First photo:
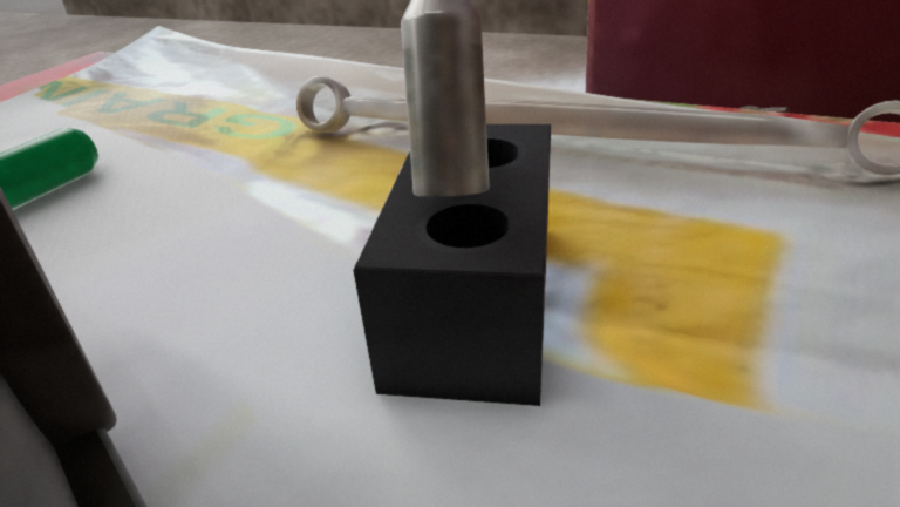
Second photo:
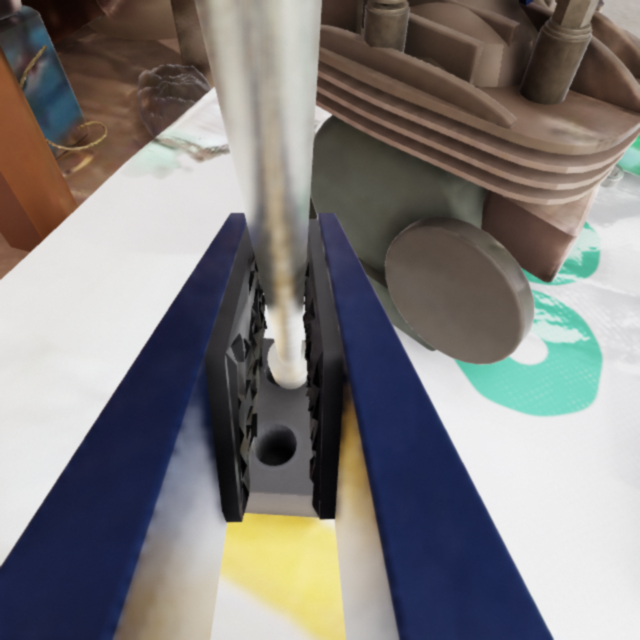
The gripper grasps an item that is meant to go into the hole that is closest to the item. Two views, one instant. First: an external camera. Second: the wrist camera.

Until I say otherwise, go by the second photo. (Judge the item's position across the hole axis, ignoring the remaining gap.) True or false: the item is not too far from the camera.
True

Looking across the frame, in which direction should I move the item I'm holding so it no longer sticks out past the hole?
To the left.

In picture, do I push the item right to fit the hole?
No

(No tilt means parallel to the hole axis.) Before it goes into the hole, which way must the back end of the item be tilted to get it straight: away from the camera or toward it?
The back end must be tilted 22° away from the camera.

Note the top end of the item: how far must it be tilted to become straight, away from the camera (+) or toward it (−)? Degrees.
22°
